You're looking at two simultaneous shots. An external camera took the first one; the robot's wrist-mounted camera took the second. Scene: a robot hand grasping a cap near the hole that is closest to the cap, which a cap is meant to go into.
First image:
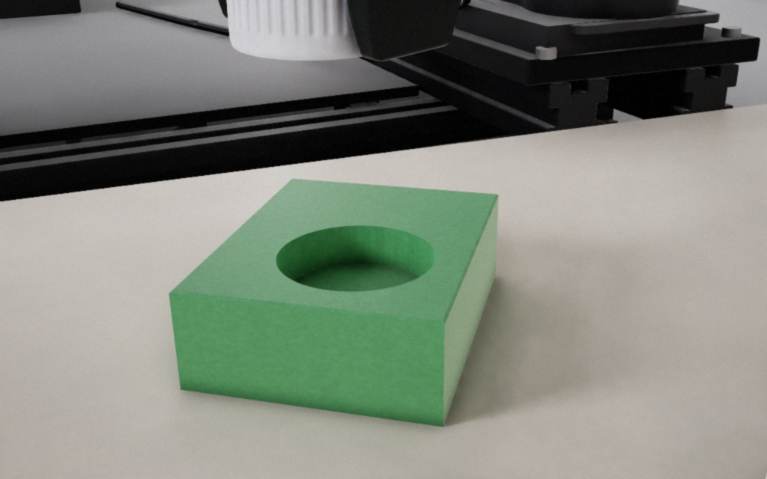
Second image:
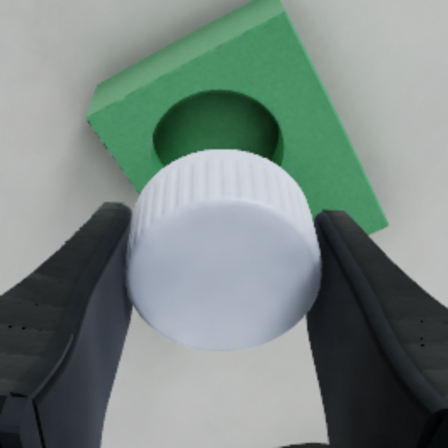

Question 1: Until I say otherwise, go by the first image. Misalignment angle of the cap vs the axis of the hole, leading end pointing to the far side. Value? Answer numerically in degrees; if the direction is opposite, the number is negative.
+2

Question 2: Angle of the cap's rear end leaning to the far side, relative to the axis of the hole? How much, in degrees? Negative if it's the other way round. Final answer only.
-2

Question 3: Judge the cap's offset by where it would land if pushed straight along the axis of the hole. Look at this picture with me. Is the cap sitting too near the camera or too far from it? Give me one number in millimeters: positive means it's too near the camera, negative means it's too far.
+8.2 mm

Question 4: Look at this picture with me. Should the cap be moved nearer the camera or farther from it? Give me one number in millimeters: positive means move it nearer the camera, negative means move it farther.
-8.2 mm
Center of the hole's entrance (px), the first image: (356, 255)
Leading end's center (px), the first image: (318, 40)
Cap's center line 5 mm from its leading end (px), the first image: (317, 15)
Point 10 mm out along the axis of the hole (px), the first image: (354, 216)
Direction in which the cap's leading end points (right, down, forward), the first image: [0.01, 0.91, 0.42]
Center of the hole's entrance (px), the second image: (217, 152)
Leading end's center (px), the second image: (221, 227)
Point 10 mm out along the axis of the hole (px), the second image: (219, 169)
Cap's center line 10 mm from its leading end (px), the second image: (222, 257)
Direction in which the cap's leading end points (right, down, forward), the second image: [-0.02, -0.48, 0.88]
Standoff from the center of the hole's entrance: 52.4 mm
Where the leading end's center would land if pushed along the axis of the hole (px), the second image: (212, 118)
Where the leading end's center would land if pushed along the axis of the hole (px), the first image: (328, 271)
